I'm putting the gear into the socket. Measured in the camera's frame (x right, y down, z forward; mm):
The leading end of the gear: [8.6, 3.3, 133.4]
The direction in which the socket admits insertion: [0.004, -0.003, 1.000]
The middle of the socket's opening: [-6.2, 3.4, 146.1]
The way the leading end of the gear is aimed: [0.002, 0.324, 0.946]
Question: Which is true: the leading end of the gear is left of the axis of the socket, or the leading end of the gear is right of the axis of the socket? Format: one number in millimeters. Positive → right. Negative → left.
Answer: 14.8
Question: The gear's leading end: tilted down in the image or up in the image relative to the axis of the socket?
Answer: down
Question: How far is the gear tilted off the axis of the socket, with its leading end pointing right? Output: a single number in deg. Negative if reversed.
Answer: 0
